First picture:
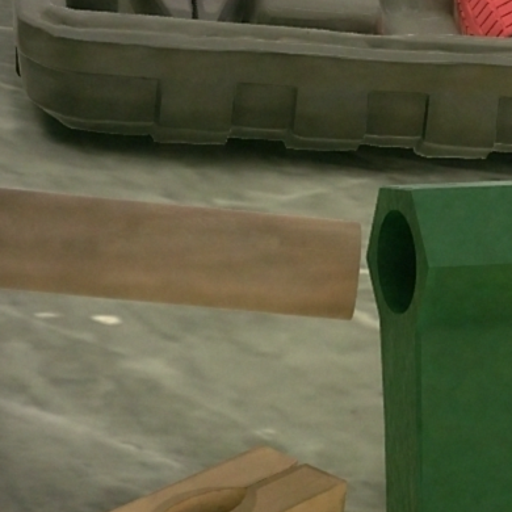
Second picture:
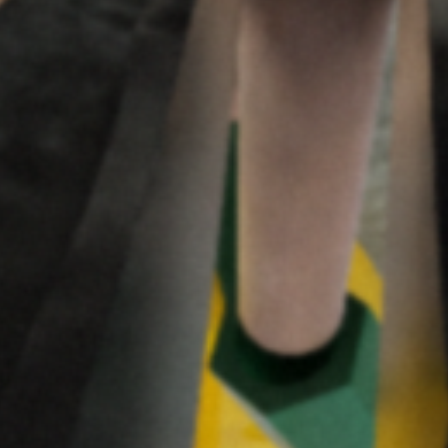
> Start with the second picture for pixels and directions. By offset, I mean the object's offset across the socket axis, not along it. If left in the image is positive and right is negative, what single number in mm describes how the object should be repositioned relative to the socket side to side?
+2.1 mm
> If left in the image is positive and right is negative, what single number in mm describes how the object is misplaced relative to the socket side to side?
-2.1 mm
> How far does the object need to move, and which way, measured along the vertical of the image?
2.0 mm toward the bottom
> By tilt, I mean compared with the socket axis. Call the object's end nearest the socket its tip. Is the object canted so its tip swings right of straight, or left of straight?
Left
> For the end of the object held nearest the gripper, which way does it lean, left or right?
right
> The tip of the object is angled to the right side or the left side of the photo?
It is angled to the left side.
